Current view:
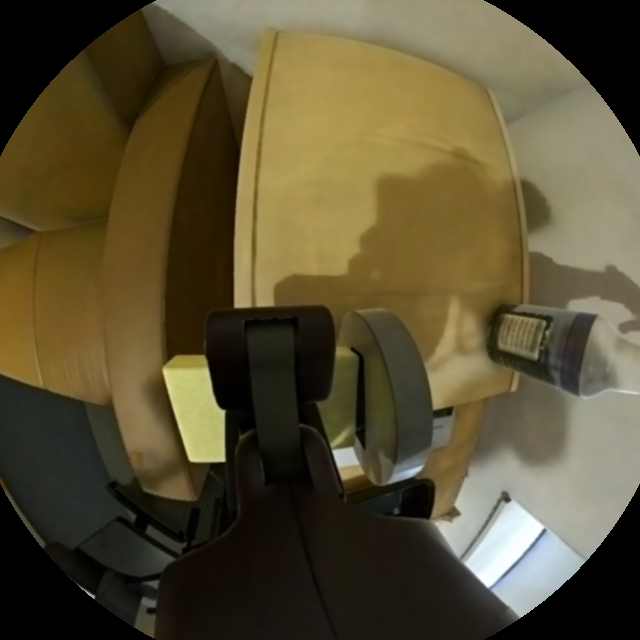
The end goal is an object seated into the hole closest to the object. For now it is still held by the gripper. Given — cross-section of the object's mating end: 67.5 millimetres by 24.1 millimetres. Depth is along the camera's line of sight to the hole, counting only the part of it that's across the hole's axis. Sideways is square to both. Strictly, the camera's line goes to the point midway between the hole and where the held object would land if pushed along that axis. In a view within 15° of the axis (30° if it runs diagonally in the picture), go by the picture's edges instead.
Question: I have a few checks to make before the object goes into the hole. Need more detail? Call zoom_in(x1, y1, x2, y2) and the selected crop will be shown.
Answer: zoom_in(90, 250, 420, 580)
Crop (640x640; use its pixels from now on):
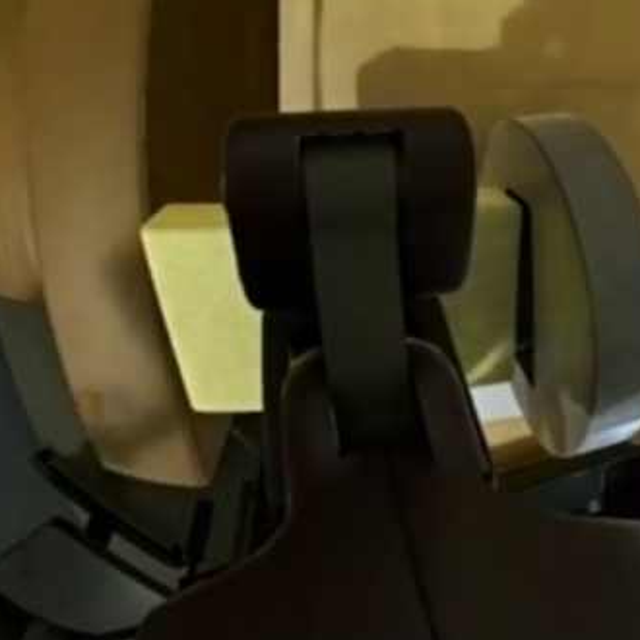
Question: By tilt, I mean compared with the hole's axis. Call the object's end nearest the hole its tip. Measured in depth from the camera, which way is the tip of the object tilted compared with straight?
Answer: Away from the camera
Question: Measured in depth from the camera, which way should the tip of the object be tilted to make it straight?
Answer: Toward the camera
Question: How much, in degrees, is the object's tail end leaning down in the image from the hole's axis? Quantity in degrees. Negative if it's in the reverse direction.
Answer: -1
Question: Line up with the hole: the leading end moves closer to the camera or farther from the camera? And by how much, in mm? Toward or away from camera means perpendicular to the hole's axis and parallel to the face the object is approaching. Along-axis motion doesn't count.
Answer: Unclear from this view: somewhere between 2.0 mm closer and 9.0 mm farther. A closer look or another angle would help.
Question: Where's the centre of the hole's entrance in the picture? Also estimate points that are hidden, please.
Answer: (520, 291)
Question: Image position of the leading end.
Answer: (508, 287)
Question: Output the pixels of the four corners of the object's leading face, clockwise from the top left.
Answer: (498, 187), (525, 205), (516, 381), (494, 348)
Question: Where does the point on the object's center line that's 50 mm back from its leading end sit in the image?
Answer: (362, 305)
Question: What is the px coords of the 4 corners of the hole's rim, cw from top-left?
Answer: (504, 184), (530, 205), (534, 392), (512, 352)
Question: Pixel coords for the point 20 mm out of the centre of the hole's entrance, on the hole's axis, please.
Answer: (465, 300)
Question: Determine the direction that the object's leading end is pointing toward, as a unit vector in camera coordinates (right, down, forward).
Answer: [0.97, -0.05, 0.25]
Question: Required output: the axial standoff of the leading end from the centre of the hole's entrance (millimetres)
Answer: 4.8 mm
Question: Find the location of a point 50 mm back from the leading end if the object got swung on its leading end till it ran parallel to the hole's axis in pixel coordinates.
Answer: (362, 308)
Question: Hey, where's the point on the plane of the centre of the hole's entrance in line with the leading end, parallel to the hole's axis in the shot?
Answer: (521, 284)
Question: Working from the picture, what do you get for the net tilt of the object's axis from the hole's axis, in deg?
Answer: 7°
